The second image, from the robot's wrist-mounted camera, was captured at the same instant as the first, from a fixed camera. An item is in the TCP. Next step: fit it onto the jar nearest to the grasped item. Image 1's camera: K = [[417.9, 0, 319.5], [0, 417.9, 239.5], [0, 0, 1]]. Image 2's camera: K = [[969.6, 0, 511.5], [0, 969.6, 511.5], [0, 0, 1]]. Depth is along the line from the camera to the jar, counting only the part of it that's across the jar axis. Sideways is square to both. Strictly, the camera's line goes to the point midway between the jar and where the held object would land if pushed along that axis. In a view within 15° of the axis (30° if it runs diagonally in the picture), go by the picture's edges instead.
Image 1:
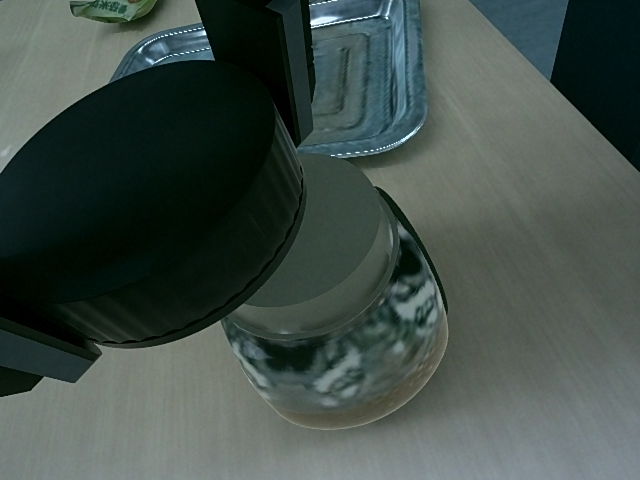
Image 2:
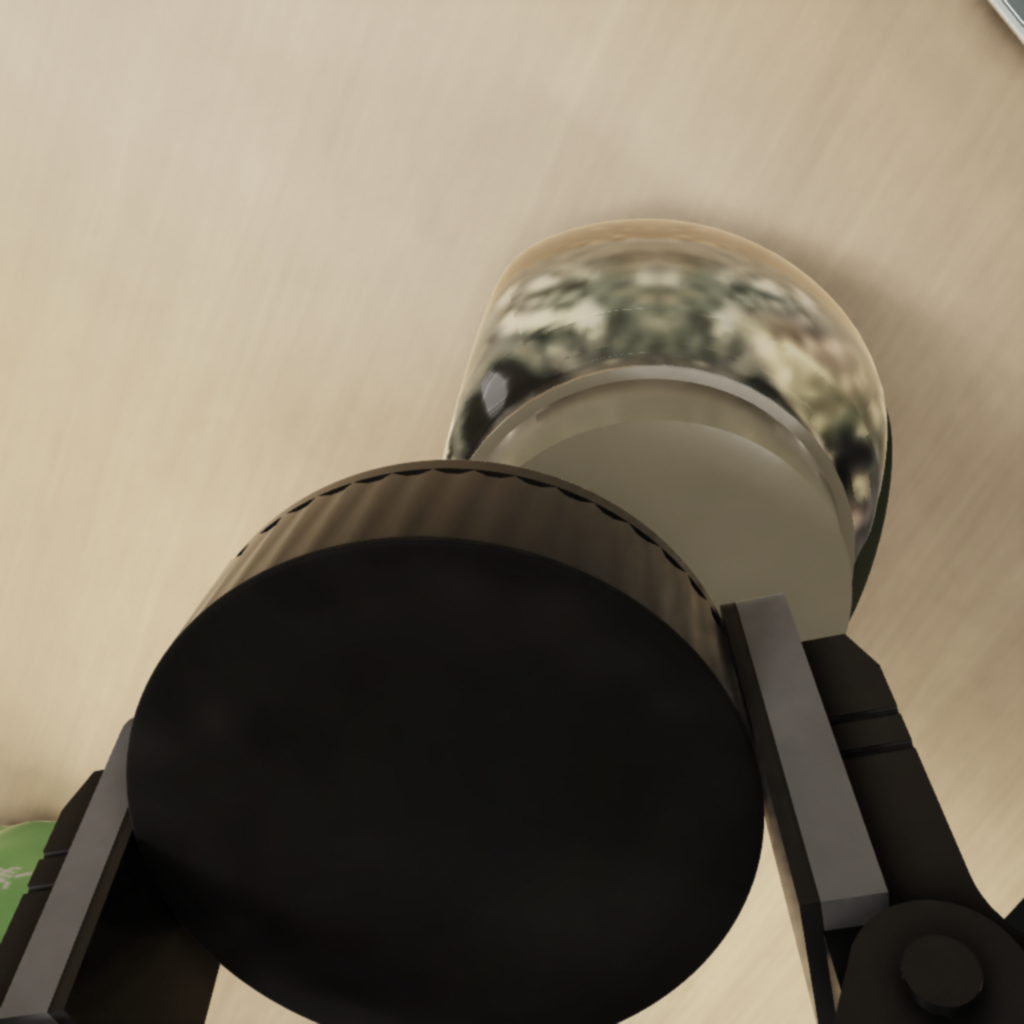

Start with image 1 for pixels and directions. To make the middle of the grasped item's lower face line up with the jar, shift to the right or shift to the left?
Right
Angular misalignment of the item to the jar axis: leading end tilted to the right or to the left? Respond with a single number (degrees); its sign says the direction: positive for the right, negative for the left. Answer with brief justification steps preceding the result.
Leading end at x=175, y=216
10 mm back along its center line: x=151, y=188
If it were straight, that would be at x=151, y=188
The difference has a component of 0.0 px to the left
At about 4.82 px/mm, that's 0.0 / 4.82 = 0.0 mm
Its rear end leans asin(0.0 / 10) = 0° that way
So: 0
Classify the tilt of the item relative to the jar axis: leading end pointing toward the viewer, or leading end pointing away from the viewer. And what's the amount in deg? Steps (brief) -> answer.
Leading end at x=175, y=216
10 mm back along its center line: x=151, y=188
If it were straight, that would be at x=151, y=188
The difference has a component of 0.1 px away from the viewer
At about 2.89 px/mm, that's 0.1 / 2.89 = 0.0 mm
Its rear end leans asin(0.0 / 10) = 0° that way
So: 0°
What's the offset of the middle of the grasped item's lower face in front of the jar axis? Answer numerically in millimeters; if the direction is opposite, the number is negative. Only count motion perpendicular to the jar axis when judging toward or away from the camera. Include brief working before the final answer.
Image 1: leading end at x=175, y=216, jar at x=286, y=221
Image 2: leading end at x=463, y=715, jar at x=649, y=609
Let g be the gap along the axis, d the offset away from image 1's camera, and s the offset to the right in image 1
s ≈ -22.9 mm
In image 1 it looks 12.5 mm out along the axis: 0.66 g + 0.74 d + 0.11 s = 12.5
In image 2 it looks 9.5 mm out along the axis: 0.48 g - 0.84 d + 0.23 s = 9.5
Solving: g = 25.9 mm, d = -2.8 mm
So: 2.8
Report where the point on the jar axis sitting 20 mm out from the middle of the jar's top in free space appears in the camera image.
x=262, y=174
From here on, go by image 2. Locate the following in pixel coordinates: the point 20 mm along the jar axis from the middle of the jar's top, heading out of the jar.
x=660, y=690
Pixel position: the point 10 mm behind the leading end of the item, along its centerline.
x=453, y=769
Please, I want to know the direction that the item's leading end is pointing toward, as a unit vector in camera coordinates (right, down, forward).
[0.06, -0.39, 0.92]
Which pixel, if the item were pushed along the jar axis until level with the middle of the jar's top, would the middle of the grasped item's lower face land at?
x=483, y=608
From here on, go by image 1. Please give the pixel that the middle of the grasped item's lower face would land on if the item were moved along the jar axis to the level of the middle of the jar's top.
x=222, y=271
